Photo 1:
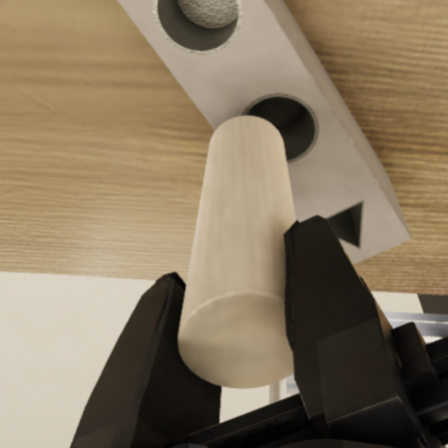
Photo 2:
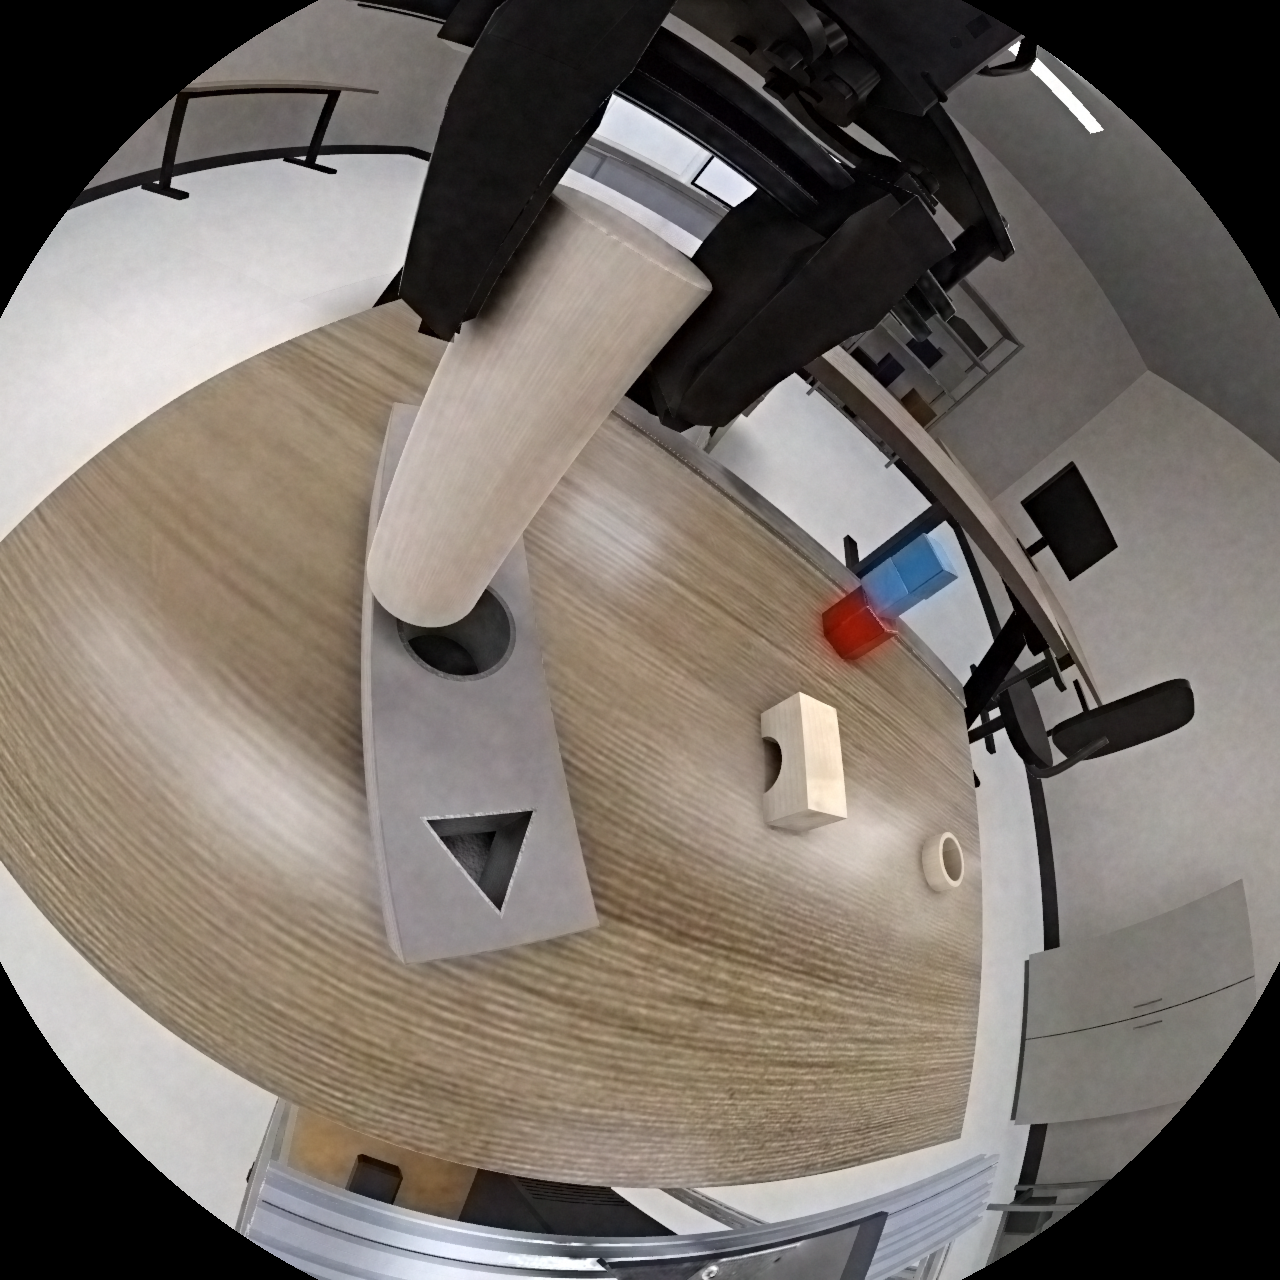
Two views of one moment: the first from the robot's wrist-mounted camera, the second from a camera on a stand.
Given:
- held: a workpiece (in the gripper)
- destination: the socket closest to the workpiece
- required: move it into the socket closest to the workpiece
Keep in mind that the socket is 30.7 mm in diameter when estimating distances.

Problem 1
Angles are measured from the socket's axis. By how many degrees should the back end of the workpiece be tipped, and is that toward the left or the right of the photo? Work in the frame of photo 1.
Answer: 4°, toward the left.
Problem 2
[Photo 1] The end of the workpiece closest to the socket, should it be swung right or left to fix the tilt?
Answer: It should be swung right.
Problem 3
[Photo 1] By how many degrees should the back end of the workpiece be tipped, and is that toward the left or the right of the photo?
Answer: 4°, toward the left.
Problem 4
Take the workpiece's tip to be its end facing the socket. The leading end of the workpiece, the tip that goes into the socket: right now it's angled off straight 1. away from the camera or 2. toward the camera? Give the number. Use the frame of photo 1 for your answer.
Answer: 1
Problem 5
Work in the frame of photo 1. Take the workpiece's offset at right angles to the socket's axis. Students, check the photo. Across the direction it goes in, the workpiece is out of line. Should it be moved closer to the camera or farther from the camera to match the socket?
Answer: Closer
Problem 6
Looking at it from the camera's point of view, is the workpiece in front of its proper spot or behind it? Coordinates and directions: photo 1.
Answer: behind
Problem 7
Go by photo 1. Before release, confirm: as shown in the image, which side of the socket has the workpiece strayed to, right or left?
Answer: Left
